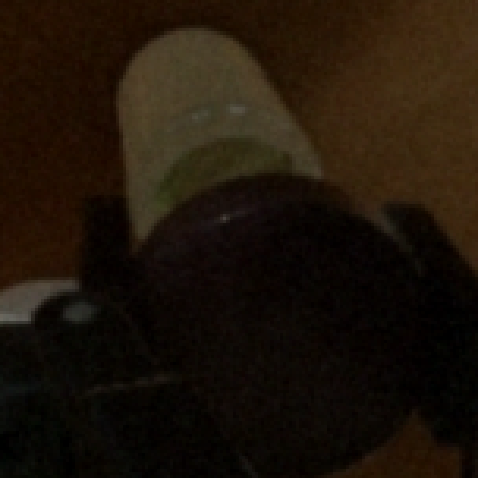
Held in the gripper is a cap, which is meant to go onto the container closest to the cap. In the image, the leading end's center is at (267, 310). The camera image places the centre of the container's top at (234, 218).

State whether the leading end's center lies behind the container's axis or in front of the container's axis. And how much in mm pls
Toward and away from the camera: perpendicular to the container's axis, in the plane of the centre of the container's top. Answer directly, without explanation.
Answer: in front, 6.9 mm
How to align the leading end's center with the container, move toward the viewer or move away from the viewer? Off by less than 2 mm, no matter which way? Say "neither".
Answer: away
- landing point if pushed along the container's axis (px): (224, 187)
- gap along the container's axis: 51.3 mm
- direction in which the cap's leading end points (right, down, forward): [-0.03, -0.26, 0.96]
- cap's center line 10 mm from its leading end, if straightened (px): (279, 344)
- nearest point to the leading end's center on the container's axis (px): (279, 350)
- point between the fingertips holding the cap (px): (247, 248)
